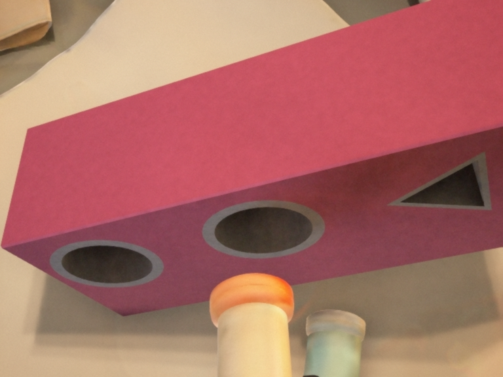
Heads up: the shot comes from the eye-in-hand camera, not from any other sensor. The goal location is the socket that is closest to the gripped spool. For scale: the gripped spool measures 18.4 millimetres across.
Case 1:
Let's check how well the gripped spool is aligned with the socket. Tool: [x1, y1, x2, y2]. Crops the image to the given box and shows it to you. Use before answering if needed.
[70, 77, 370, 377]
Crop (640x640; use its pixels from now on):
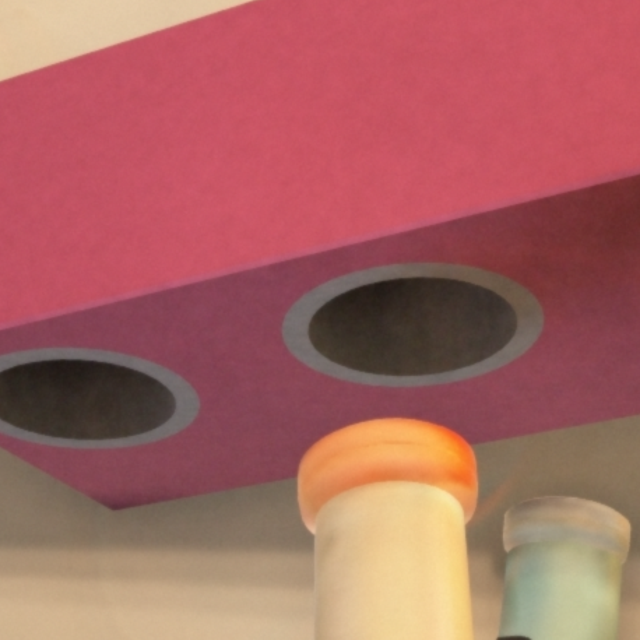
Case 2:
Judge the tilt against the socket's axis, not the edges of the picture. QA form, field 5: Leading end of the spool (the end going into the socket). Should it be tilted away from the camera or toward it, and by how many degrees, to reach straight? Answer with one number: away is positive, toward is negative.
-12°
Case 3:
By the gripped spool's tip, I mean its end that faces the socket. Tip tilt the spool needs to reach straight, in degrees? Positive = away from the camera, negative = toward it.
-12°
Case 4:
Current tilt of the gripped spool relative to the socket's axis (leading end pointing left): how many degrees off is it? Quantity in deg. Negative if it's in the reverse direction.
1
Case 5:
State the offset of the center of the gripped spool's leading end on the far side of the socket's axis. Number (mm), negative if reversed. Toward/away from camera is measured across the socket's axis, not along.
-6.3
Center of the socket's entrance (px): [412, 330]
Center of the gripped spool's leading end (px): [386, 463]
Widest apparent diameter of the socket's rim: 209 px
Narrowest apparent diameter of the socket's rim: 98 px
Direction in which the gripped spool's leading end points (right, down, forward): [-0.03, -0.72, 0.69]
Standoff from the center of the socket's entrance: 18.8 mm
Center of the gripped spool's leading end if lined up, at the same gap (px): [419, 484]
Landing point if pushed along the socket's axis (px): [382, 304]
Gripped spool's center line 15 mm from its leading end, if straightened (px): [390, 608]
